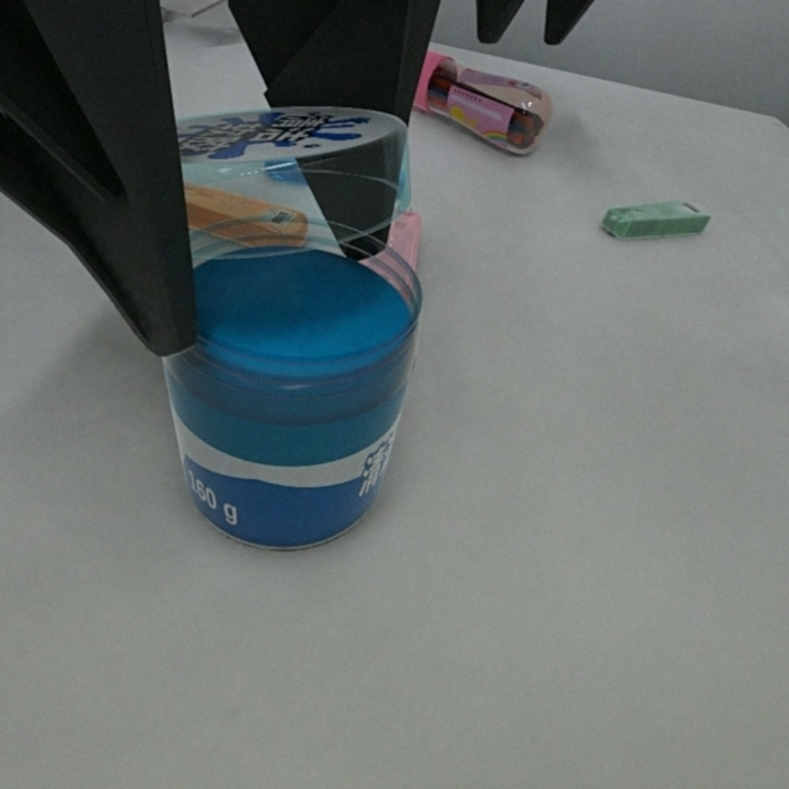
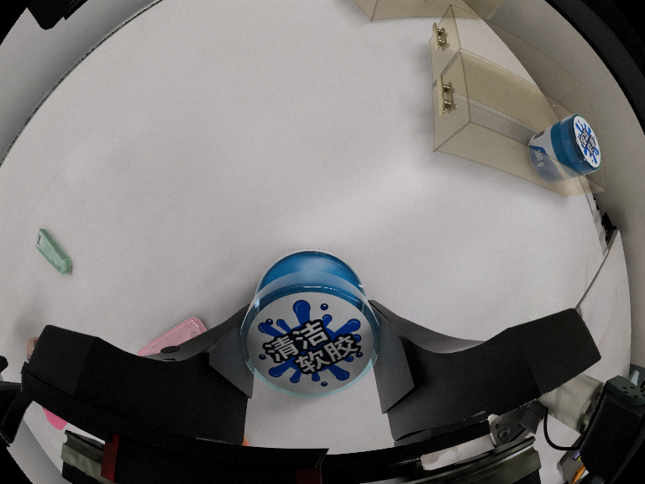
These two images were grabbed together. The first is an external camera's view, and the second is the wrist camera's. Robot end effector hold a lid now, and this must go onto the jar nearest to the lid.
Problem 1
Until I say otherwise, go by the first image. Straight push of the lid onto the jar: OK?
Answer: No. Swing the lid's back end 10° right and 10° to the near side, pivoting on its leading end. Move the lid 7 mm right and 7 mm to the near side. Then guide it straight on.
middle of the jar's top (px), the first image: [296, 275]
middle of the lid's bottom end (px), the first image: [269, 205]
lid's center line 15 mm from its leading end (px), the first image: [257, 135]
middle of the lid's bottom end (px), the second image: [310, 332]
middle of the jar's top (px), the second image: [310, 307]
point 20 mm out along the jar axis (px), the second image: [310, 316]
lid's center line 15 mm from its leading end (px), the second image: [310, 349]
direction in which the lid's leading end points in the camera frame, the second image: [-0.05, -0.21, 0.98]
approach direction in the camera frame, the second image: [-0.05, 0.04, 1.00]
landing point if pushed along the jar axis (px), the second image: [310, 324]
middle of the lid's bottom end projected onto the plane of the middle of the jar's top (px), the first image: [269, 257]
